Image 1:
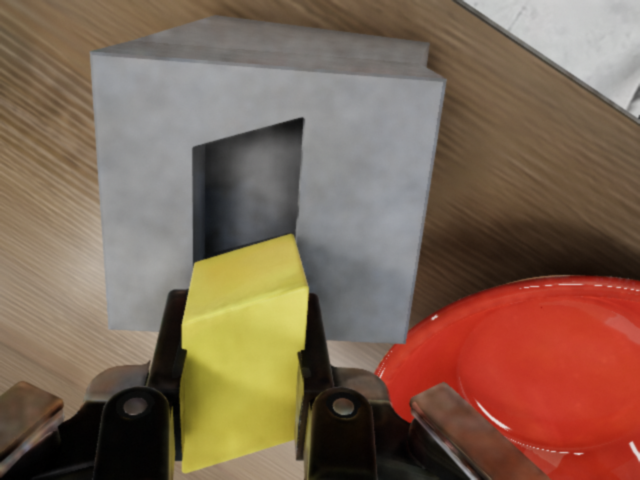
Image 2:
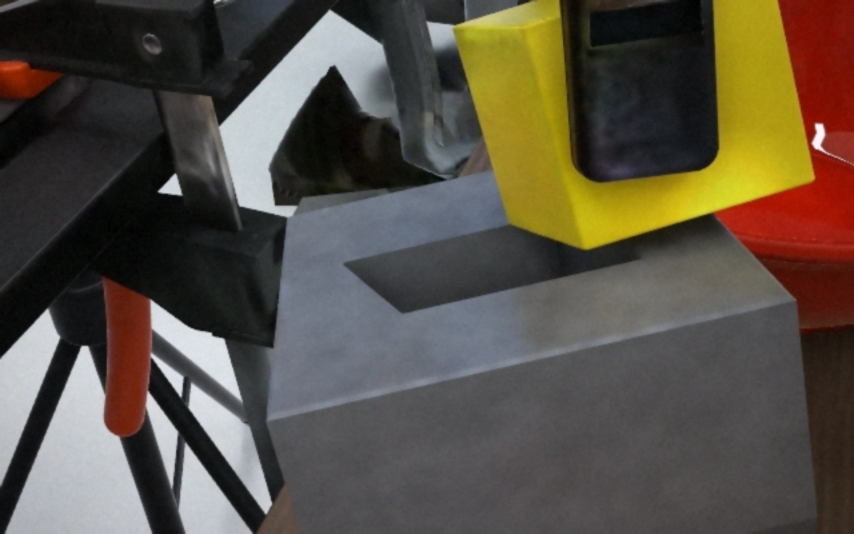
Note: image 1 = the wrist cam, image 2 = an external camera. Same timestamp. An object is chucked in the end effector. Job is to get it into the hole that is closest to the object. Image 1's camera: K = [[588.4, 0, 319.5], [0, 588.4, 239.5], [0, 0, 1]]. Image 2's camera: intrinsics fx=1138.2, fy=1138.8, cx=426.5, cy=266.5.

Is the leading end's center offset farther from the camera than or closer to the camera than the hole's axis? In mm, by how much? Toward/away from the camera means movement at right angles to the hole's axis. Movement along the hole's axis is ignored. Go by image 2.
4.1 mm farther
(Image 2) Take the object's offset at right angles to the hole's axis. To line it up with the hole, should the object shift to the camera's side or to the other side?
the camera's side
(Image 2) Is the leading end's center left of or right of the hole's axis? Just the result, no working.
right
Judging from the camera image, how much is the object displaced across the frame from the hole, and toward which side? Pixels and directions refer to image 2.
30.5 mm toward the right
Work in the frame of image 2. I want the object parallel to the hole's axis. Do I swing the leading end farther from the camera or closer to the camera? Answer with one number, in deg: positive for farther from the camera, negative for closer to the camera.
4
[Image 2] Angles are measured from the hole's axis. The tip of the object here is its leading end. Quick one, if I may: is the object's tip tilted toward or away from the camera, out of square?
Toward
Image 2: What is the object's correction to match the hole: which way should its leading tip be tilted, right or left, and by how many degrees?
Left, 5 degrees
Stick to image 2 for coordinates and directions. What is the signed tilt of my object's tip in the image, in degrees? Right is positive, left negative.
5°
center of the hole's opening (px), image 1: [246, 206]
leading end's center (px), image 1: [242, 312]
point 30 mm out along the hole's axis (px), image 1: [234, 251]
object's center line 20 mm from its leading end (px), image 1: [241, 347]
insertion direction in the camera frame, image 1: [-0.03, -0.38, 0.92]
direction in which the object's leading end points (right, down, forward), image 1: [-0.11, -0.32, 0.94]
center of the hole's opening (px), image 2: [482, 260]
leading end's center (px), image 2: [652, 204]
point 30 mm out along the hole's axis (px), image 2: [448, 95]
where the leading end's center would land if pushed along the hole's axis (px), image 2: [654, 221]
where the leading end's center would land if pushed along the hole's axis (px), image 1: [243, 307]
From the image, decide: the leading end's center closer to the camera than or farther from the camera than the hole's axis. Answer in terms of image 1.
farther
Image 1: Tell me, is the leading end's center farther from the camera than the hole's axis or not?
yes
